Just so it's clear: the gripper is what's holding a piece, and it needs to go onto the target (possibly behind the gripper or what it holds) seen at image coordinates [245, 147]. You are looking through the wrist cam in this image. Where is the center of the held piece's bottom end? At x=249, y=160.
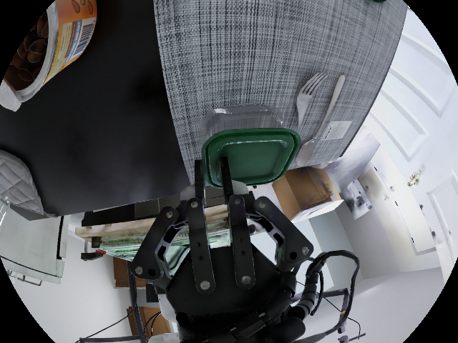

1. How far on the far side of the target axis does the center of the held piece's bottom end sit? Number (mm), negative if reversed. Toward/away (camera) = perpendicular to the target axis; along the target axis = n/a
-6.9

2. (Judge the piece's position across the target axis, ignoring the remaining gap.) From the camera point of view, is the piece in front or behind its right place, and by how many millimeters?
In front, 6.9 mm

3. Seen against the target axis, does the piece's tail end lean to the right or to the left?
left

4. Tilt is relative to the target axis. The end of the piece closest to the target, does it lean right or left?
It leans right.
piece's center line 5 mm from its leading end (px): x=250, y=164
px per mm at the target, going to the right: 0.9
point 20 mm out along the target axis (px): x=251, y=160
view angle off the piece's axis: 55 degrees
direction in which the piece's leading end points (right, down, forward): [-0.13, -0.83, 0.55]
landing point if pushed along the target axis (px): x=242, y=143
